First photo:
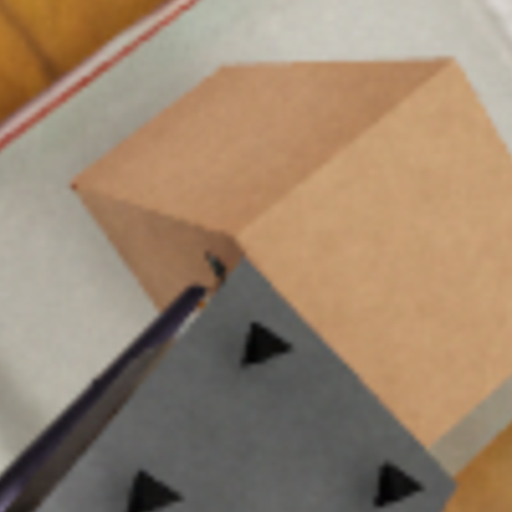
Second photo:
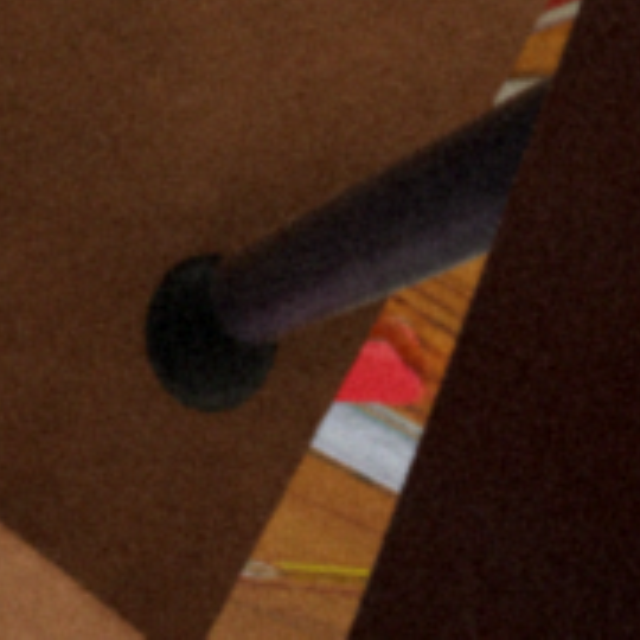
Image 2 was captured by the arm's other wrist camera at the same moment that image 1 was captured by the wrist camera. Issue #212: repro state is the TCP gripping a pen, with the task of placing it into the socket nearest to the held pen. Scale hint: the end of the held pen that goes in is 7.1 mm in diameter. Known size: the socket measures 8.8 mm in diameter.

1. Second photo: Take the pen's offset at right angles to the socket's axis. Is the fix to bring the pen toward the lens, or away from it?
Toward the lens, 1.1 mm.

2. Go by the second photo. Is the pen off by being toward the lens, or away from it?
Away from the lens, 1.1 mm.

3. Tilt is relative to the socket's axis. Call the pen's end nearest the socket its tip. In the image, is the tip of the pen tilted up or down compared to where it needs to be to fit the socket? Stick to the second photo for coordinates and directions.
down

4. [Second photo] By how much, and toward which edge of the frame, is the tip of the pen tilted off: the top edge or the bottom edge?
4° toward the bottom edge

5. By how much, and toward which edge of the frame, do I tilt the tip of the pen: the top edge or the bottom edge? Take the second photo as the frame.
4° toward the top edge

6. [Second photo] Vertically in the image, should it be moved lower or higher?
Lower

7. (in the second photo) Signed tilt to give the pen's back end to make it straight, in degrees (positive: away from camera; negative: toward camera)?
+7°

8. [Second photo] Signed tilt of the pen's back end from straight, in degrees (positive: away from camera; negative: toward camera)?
-7°
